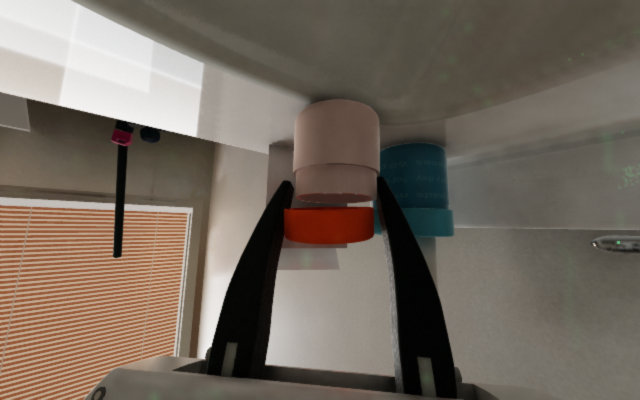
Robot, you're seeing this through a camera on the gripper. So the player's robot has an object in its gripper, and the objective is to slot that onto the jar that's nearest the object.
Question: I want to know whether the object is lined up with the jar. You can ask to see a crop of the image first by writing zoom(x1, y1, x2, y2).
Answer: zoom(240, 120, 420, 300)
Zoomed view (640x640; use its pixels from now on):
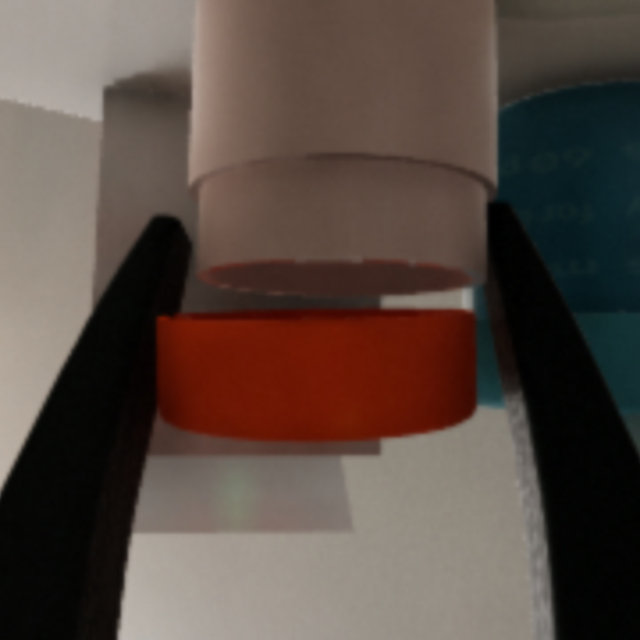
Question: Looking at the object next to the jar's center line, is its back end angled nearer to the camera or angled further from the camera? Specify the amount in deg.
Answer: further, 7 deg
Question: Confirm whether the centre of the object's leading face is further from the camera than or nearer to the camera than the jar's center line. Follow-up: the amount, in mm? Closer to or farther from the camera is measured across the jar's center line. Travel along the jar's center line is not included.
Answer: Can't tell exactly from this view: probably between 6.0 mm nearer and 14.0 mm further. I'd look again from closer, or from another side.
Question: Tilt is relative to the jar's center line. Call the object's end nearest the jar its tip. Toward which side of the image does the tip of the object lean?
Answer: Left
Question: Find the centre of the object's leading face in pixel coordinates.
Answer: (314, 312)
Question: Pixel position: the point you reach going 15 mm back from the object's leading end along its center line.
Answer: (316, 398)
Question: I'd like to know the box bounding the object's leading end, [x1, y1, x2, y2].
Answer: [156, 307, 474, 320]
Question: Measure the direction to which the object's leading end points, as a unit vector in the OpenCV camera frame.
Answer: [-0.02, -1.00, 0.00]
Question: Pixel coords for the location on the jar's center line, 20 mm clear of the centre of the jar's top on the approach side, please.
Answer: (338, 395)
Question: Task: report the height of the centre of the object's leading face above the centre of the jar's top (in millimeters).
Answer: 5.8 mm
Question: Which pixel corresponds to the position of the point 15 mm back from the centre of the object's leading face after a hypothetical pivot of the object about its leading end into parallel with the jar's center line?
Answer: (312, 398)
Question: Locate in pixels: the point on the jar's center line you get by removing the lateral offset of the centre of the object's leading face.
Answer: (339, 313)
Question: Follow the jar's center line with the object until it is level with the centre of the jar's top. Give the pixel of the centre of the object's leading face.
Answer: (315, 280)
